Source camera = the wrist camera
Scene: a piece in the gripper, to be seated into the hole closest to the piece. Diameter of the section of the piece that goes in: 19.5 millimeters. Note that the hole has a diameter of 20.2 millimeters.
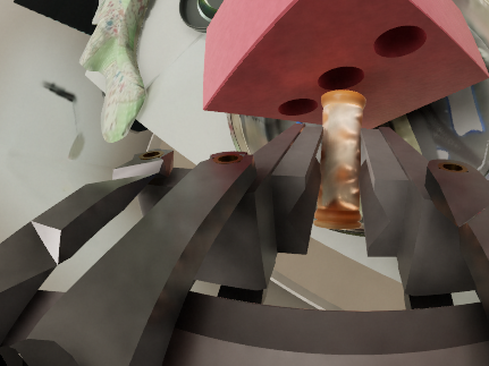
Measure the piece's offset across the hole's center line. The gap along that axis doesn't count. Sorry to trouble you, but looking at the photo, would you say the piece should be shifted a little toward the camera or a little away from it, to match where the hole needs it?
toward
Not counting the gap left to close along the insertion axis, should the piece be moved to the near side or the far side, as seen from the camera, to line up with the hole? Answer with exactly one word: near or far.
near
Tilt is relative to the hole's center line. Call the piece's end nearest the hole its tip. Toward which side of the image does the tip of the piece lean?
Right
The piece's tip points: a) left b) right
b
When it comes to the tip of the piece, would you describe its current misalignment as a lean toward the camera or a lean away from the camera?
Toward
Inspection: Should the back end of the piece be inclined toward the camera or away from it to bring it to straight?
The back end should be inclined 3° toward the camera.
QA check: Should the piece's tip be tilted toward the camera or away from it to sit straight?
The tip should be tilted 3° away from the camera.
